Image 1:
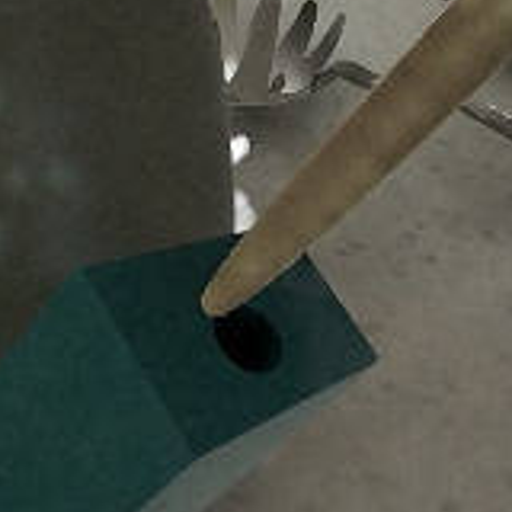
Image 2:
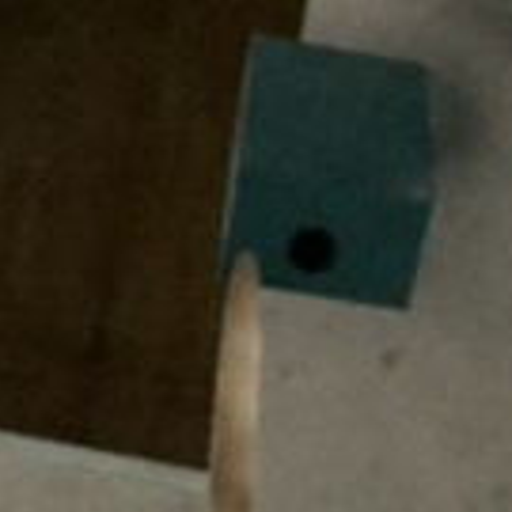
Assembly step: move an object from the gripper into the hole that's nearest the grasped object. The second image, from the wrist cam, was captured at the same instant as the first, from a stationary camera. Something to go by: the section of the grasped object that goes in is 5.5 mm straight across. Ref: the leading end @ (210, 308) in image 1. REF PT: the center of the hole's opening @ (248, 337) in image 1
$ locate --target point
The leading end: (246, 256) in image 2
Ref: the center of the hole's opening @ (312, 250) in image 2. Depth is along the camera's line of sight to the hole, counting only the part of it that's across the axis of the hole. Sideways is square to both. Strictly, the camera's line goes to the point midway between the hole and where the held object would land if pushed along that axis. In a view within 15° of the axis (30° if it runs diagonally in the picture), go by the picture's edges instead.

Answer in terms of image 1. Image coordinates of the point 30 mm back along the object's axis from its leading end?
(447, 64)
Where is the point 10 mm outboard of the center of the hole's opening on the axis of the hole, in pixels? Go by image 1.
(308, 279)
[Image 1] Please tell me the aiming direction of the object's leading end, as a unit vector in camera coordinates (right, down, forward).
[-0.65, 0.63, 0.43]
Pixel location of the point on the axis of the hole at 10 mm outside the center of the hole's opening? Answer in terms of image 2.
(311, 285)
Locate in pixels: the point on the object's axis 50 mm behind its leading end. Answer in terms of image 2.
(232, 462)
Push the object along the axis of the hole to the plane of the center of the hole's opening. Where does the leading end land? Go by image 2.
(249, 232)
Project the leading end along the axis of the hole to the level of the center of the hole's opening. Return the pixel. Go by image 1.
(166, 354)
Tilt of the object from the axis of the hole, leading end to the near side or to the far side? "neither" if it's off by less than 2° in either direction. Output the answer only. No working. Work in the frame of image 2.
neither
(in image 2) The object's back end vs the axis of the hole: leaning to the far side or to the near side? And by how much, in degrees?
0°
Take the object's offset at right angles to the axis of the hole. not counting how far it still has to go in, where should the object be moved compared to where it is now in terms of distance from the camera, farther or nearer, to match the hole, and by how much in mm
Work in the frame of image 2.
farther, 3 mm
